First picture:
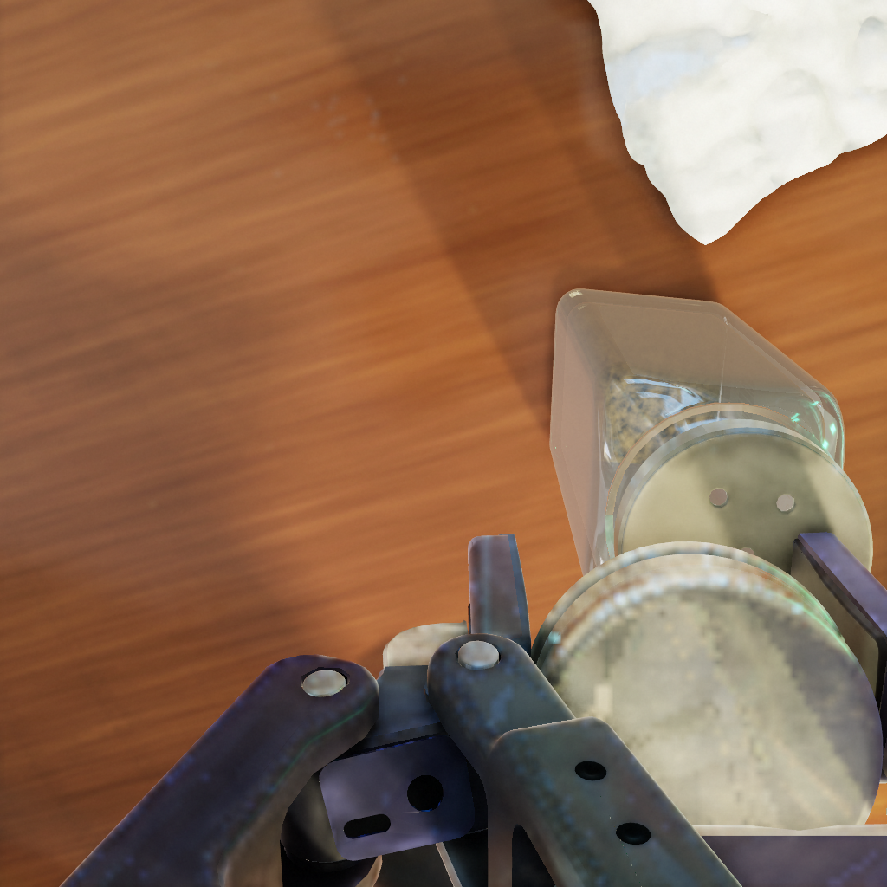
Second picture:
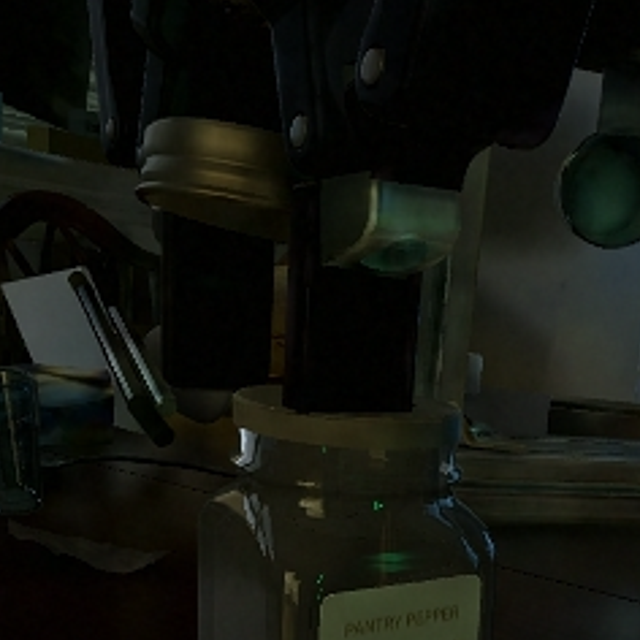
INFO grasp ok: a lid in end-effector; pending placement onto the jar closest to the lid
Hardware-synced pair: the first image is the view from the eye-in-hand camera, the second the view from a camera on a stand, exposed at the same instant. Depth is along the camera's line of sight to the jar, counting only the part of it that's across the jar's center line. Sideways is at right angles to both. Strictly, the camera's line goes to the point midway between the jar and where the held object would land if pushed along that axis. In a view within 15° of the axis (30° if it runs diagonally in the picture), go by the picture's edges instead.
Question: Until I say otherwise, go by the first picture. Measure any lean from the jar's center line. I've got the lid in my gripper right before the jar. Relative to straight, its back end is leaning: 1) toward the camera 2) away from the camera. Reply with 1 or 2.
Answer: 1
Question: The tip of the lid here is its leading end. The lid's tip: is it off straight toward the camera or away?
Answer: Away, by 6°.
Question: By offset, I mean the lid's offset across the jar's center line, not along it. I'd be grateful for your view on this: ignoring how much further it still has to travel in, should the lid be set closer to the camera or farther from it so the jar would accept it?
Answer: closer
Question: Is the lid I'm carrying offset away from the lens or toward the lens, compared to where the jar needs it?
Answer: It's offset away from the lens.
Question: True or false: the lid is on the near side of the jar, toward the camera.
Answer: False
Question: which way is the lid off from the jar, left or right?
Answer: left
